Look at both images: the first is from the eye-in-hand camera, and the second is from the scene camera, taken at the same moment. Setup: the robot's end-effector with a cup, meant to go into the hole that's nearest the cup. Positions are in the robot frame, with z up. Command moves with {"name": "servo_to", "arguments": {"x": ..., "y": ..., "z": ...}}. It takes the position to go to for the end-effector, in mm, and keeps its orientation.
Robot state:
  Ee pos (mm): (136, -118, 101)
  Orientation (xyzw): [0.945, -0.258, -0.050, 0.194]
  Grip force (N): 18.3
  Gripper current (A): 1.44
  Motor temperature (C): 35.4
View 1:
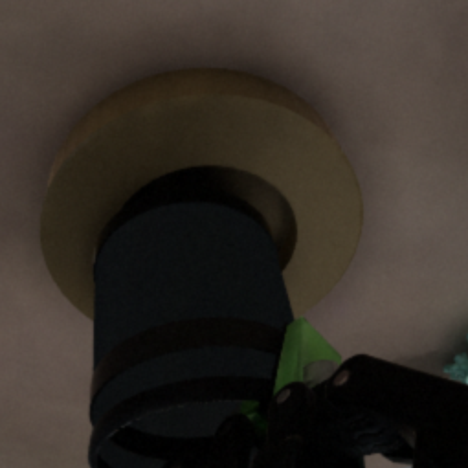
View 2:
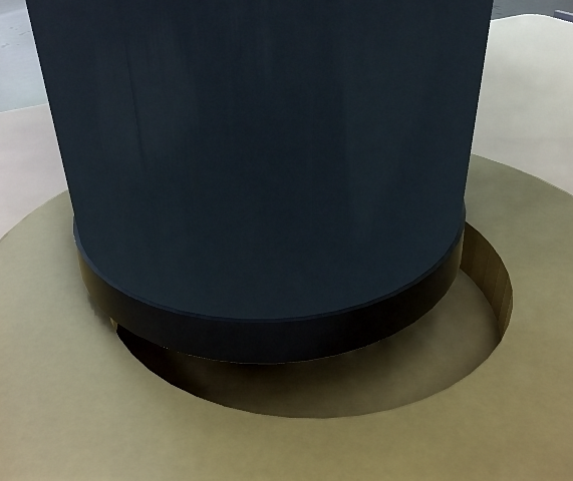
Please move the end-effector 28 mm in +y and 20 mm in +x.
{"name": "servo_to", "arguments": {"x": 156, "y": -90, "z": 101}}
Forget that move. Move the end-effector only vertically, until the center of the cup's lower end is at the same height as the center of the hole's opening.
{"name": "servo_to", "arguments": {"x": 136, "y": -118, "z": 97}}
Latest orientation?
[0.945, -0.258, -0.050, 0.194]
